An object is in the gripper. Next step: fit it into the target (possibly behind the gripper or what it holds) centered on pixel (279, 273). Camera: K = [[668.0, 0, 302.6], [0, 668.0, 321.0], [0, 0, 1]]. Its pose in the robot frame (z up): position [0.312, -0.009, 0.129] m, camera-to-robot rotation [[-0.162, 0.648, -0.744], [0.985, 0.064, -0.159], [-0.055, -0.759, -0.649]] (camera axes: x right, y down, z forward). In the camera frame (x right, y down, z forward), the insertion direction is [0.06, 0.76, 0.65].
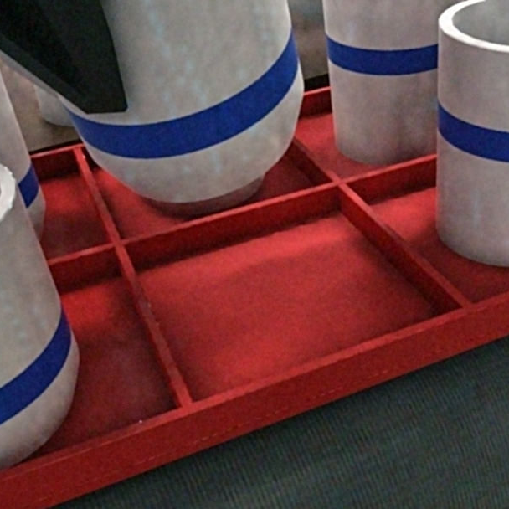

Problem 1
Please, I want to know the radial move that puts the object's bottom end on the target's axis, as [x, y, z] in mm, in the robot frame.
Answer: [4.5, 17.6, 0.0]

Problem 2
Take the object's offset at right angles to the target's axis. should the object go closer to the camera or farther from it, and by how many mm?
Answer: closer to the camera, 9.5 mm

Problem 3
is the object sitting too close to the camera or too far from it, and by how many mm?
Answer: too far from the camera, 9.5 mm

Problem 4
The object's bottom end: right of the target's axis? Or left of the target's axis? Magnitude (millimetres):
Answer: Left, 15.5 mm

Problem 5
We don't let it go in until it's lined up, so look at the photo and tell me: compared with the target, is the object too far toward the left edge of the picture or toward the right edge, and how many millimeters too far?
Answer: Toward the left edge, 15.5 mm

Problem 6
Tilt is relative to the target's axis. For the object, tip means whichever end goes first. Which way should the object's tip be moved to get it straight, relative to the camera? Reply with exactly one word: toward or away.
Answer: toward

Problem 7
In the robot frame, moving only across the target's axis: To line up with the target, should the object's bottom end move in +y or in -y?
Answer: +y

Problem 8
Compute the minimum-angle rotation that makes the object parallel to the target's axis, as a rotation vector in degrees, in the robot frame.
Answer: [-5, -14, 0]

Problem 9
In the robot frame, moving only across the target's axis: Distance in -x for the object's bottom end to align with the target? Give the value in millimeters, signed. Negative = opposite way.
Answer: -4.5

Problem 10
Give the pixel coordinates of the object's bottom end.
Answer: (204, 137)

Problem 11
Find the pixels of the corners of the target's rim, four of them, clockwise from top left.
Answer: (122, 244), (338, 184), (465, 307), (192, 403)

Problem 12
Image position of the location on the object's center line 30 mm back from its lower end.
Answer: (165, 30)

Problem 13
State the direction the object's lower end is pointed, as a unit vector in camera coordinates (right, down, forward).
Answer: [0.18, 0.59, 0.79]

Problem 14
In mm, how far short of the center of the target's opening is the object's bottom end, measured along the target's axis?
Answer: 39.3 mm

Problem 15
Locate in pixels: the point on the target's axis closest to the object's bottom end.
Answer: (267, 147)

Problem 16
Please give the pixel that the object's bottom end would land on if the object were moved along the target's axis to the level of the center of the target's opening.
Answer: (224, 261)
